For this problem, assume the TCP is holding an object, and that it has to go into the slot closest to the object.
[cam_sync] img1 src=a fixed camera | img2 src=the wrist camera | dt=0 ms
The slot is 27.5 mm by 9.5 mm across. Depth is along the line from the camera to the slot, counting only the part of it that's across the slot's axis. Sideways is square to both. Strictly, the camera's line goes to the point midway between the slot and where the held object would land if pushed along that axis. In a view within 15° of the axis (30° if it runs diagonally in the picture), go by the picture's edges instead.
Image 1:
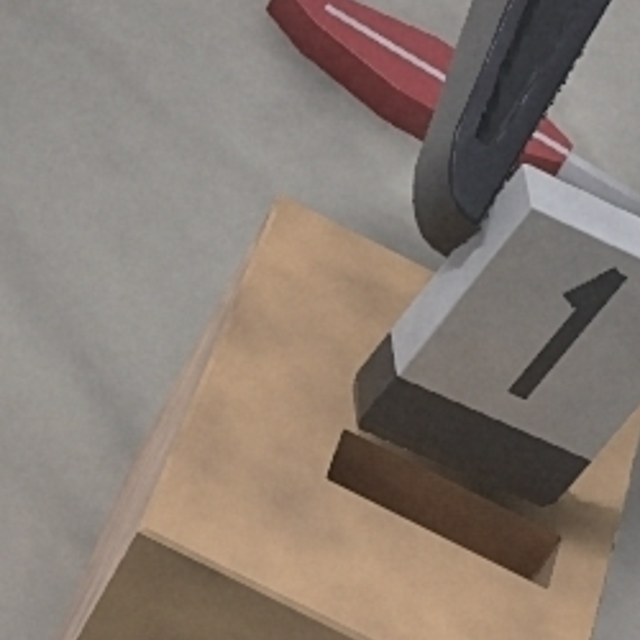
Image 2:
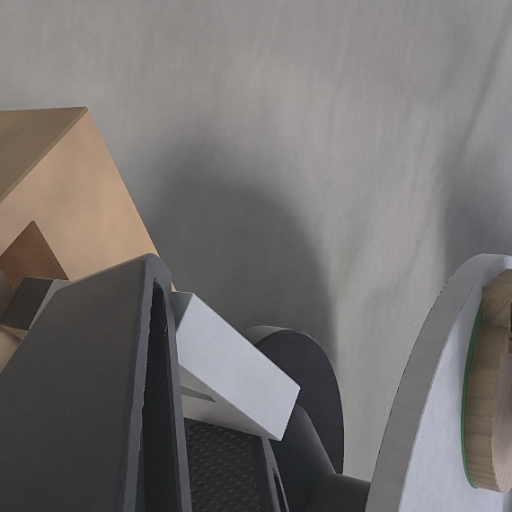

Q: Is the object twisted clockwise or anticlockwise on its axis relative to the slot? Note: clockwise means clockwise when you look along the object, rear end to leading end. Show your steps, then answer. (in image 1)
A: Across its leading end, its midline runs from (350, 407) to (542, 490)
Matched to the slot, that would run from (351, 387) to (542, 511)
So it's rolled about 17° anticlockwise
Answer: Anticlockwise

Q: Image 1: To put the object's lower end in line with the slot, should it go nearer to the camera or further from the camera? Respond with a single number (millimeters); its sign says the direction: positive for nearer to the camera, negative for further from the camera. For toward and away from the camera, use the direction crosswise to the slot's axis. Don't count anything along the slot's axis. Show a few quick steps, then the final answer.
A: Image 1: leading end at (447, 449), slot at (445, 508)
Image 2: leading end at (64, 339), slot at (55, 304)
Let g be the gap along the axis, d the offset away from image 1's camera, and s the offset to the right in image 1
s ≈ -3.2 mm
In image 1 it looks 5.6 mm out along the axis: 0.79 g + 0.62 d = 5.6
In image 2 it looks 2.2 mm out along the axis: 0.73 g - 0.51 d - 0.46 s = 2.2
Solving: g = 3.9 mm, d = 4.1 mm
Answer: 4.1

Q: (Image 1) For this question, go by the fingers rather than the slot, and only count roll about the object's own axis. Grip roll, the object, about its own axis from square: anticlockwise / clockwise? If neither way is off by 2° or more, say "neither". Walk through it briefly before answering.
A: Across its leading end, its midline runs from (350, 407) to (542, 490)
Square in the fingers, that would run from (352, 386) to (542, 512)
So it's rolled about 18° anticlockwise
Answer: Anticlockwise

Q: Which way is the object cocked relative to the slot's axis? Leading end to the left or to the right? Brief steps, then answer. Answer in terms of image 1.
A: Leading end at (447, 449)
30 mm back along its center line: (601, 263)
If it were straight, that would be at (567, 259)
The difference has a component of 31.1 px to the right
At about 9.4 px/mm, that's 31.1 / 9.4 = 3.3 mm
Its rear end leans asin(3.3 / 30) = 6° that way, so its leading end points to the left
Answer: Left

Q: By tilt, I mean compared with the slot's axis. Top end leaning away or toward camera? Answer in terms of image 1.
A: away

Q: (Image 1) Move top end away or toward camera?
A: toward
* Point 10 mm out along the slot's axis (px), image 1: (483, 447)
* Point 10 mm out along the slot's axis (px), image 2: (103, 311)
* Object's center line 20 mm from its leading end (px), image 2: (155, 356)
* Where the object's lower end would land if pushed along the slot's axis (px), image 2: (46, 336)
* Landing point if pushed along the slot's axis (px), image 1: (432, 473)
